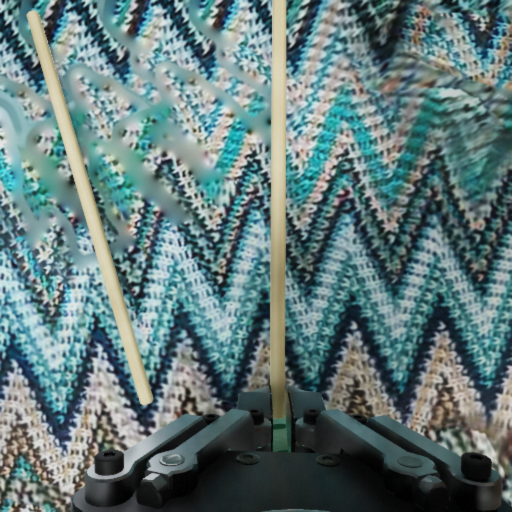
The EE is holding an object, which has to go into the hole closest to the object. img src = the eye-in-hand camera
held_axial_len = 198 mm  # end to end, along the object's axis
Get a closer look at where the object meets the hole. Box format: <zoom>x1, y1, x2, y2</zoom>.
<zoom>210, 320, 350, 460</zoom>
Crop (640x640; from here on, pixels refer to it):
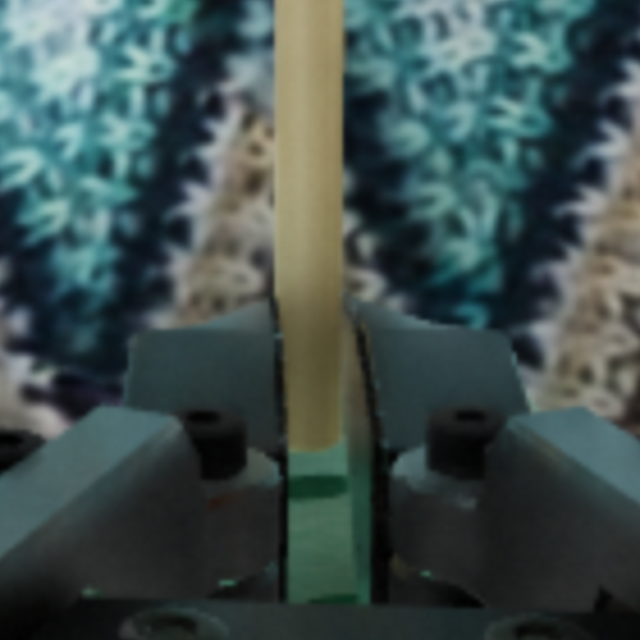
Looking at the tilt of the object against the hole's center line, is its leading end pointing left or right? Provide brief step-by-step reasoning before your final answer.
Leading end at (307, 447)
30 mm back along its center line: (309, 116)
If it were straight, that would be at (282, 120)
The difference has a component of 27.1 px right
At about 10.9 px/mm, that's 27.1 / 10.9 = 2.5 mm
Its back end leans asin(2.5 / 30) = 5° that way, so its leading end points left
So: Left
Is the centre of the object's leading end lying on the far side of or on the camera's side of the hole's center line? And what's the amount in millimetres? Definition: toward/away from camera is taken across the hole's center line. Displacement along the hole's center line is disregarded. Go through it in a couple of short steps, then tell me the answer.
Leading end at (307, 447), hole at (311, 487)
Gap along the axis ≈ 4.7 mm
Pushed straight in, it lands at (311, 498)
Its miss has a component of 11.3 px towards the camera
Scale that way ≈ 3.49 px/mm
Offset = 11.3 / 3.49 = 3.2 mm
So: 3.2 mm to the camera's side
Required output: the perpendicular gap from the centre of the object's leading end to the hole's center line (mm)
3.2
